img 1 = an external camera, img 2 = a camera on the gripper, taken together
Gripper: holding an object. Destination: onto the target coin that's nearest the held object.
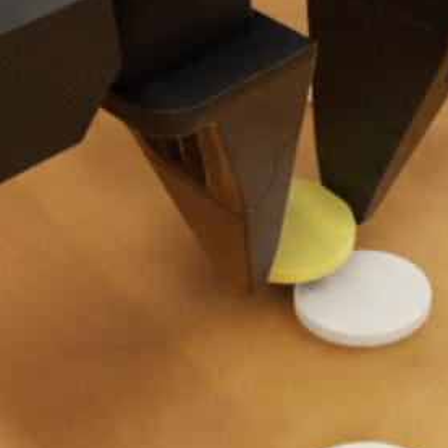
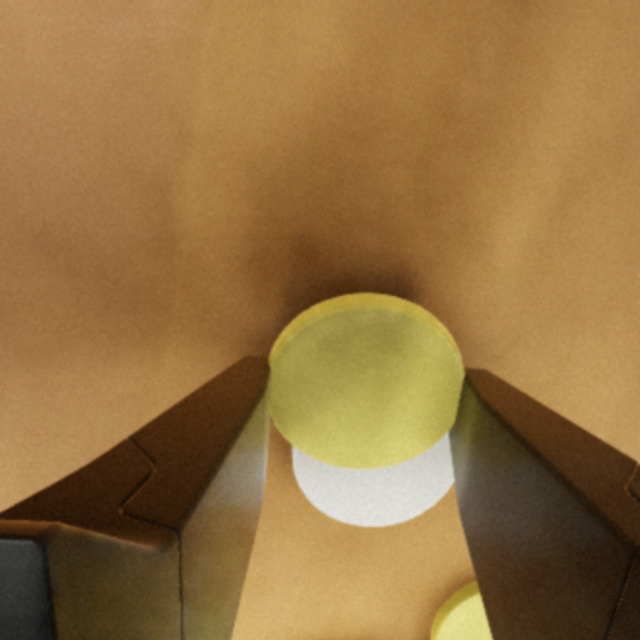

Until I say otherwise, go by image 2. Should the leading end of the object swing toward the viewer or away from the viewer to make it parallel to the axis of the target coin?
Away
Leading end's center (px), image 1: [286, 235]
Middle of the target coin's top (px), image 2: [378, 457]
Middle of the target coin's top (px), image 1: [362, 289]
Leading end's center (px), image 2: [364, 379]
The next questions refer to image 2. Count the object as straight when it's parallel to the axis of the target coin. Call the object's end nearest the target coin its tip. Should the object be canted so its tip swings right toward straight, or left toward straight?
Left
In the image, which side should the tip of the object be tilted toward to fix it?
Left
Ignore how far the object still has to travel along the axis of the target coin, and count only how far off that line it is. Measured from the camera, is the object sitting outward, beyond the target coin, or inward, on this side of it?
Inward
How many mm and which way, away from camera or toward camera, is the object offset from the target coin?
18 mm toward the camera.
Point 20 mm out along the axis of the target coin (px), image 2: [396, 532]
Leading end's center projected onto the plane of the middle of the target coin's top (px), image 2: [359, 358]
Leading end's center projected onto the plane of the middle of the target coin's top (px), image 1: [288, 264]
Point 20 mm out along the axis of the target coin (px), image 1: [362, 208]
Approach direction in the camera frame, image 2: [-0.08, -0.40, 0.91]
